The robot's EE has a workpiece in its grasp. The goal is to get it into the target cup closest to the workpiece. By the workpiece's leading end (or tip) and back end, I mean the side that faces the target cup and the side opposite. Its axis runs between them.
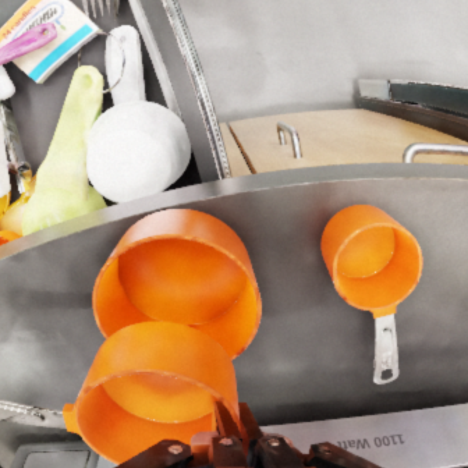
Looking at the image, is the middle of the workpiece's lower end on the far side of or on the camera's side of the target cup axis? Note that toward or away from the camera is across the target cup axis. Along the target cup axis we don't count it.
Far side
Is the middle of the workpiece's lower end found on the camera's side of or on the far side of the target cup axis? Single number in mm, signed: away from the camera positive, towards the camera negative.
19.2
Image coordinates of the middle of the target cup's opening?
(175, 313)
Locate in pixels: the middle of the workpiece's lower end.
(164, 377)
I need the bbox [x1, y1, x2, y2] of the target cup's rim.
[96, 240, 257, 372]
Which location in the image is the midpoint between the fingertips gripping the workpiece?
(228, 420)
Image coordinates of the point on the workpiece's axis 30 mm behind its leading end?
(156, 424)
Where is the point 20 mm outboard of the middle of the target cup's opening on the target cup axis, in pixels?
(172, 337)
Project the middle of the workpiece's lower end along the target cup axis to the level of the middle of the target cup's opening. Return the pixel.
(169, 341)
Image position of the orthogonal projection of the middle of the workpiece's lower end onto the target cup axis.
(170, 348)
